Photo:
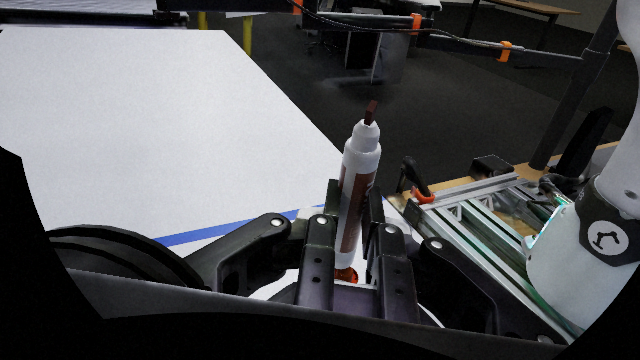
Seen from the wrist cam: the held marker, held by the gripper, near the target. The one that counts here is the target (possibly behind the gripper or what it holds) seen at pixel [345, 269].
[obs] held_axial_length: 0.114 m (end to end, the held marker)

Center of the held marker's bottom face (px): (339, 257)
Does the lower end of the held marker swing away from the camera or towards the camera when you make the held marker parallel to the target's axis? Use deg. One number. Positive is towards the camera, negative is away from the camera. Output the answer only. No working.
10
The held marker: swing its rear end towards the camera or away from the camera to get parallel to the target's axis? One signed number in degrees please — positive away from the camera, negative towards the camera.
10
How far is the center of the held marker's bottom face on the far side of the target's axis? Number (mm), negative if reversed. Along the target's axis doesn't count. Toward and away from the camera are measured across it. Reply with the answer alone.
5.7
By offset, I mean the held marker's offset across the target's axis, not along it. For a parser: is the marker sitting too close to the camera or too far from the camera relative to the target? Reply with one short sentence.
It is too far from the camera.
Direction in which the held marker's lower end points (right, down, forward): [-0.08, 0.72, 0.69]
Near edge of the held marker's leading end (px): (336, 268)
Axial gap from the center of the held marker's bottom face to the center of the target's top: 4.0 mm
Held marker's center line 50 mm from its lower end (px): (350, 204)
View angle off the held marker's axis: 35°
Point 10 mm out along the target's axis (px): (348, 258)
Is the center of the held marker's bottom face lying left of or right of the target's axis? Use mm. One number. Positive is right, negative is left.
-5.4
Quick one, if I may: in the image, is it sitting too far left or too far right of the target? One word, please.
left
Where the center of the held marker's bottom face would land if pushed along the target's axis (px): (338, 261)
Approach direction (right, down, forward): [-0.11, 0.82, 0.56]
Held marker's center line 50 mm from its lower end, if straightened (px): (352, 194)
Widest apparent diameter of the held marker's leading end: 28 px
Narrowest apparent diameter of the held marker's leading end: 23 px
